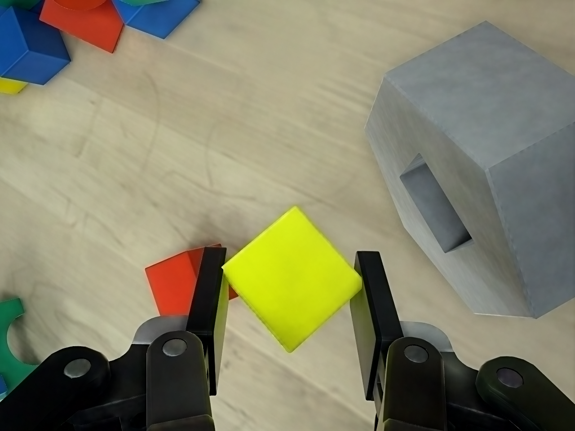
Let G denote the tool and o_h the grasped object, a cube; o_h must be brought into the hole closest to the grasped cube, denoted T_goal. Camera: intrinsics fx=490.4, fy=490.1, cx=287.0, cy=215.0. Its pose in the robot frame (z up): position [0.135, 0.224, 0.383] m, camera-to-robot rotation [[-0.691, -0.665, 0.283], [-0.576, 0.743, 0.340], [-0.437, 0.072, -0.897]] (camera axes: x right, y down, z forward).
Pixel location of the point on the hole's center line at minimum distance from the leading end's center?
(330,262)
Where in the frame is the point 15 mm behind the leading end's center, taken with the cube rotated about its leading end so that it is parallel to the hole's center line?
(282,275)
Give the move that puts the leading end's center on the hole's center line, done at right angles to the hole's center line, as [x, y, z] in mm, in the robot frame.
[-2.8, 2.3, -2.4]
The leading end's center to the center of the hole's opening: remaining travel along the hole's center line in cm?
3.72 cm
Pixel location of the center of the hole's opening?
(433,206)
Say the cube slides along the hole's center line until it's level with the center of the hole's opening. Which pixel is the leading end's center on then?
(429,195)
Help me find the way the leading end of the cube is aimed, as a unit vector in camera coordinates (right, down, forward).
[0.75, -0.63, 0.19]
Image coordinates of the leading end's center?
(325,252)
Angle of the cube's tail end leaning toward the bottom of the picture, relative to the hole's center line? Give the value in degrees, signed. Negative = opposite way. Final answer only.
+12.5
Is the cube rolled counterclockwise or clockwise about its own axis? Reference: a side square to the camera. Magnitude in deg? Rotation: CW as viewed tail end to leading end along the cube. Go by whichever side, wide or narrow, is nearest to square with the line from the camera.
3.7 degrees counterclockwise
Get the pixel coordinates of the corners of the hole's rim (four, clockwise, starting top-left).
(419,152), (475,243), (444,253), (399,177)
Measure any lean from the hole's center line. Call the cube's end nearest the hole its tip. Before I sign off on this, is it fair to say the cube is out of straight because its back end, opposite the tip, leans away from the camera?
No
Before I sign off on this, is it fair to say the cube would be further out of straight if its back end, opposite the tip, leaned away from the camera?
No
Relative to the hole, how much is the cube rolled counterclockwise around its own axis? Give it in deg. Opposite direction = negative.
+2.1
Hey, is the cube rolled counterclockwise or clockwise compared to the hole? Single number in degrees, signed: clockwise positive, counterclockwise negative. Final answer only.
-2.1
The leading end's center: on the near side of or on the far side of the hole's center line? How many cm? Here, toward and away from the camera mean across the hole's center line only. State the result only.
0.26 cm to the near side
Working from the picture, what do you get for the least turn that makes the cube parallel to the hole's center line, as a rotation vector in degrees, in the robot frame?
[-3, 7, -11]
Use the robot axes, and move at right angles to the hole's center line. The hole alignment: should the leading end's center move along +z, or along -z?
-z
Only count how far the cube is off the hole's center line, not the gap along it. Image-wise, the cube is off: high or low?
High
